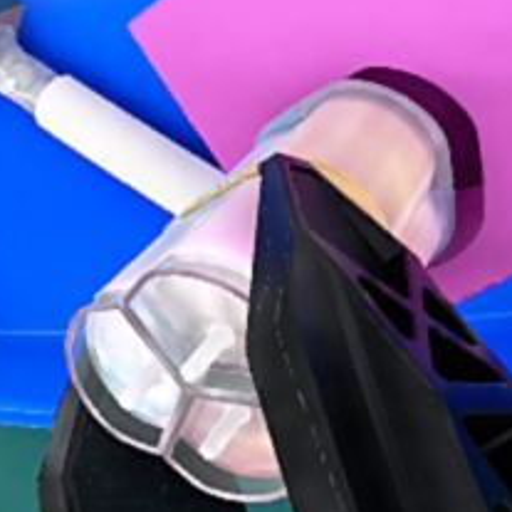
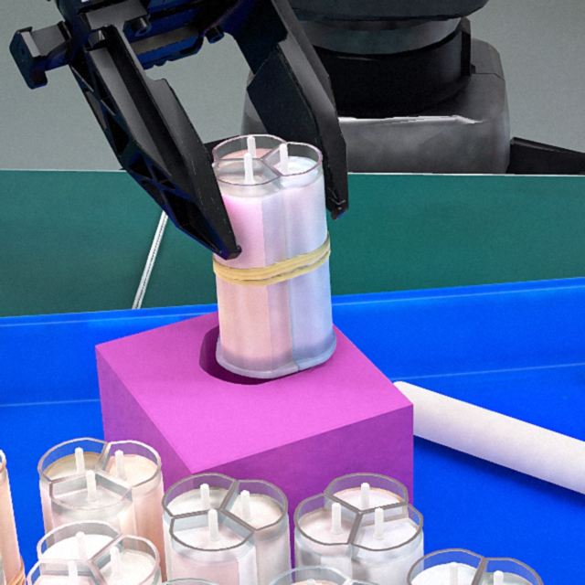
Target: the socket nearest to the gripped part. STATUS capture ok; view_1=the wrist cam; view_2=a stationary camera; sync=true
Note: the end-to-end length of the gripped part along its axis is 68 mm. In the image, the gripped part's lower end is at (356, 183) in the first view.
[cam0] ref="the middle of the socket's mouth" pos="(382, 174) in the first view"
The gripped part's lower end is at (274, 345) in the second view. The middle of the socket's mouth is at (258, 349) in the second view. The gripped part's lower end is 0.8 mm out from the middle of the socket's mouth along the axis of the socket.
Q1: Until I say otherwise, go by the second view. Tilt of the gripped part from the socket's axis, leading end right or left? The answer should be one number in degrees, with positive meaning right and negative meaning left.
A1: 1
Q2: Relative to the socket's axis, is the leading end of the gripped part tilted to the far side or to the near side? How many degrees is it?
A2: near side, 1°
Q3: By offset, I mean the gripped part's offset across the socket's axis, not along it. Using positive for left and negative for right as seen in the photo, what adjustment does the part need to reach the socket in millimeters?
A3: +5 mm
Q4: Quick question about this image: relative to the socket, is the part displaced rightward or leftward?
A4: It's displaced rightward.
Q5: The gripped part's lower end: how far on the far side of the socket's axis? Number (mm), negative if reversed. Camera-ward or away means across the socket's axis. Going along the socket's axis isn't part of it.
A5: 1
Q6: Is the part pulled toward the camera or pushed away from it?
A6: pushed
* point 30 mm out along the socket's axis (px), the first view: (319, 251)
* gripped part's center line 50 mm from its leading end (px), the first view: (237, 332)
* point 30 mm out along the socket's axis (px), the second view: (254, 265)
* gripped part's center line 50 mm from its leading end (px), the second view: (264, 201)
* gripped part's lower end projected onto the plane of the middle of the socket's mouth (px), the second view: (274, 347)
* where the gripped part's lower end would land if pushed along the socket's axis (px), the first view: (357, 181)
